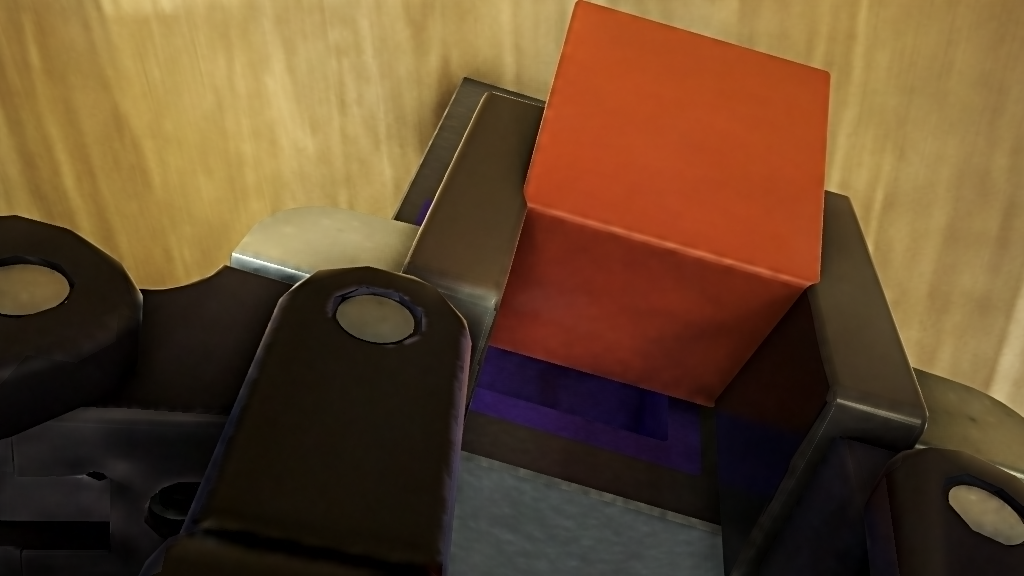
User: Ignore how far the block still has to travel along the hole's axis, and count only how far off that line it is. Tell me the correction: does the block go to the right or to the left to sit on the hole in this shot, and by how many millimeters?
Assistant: To the left, 5.8 millimeters
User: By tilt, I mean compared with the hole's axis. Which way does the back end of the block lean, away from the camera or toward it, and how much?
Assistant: Toward the camera, 24 degrees.
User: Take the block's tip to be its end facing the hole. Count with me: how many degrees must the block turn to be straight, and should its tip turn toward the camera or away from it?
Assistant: 24 degrees, toward the camera.
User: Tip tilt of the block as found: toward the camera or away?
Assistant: As found, the tip is tilted 24° away from the camera.
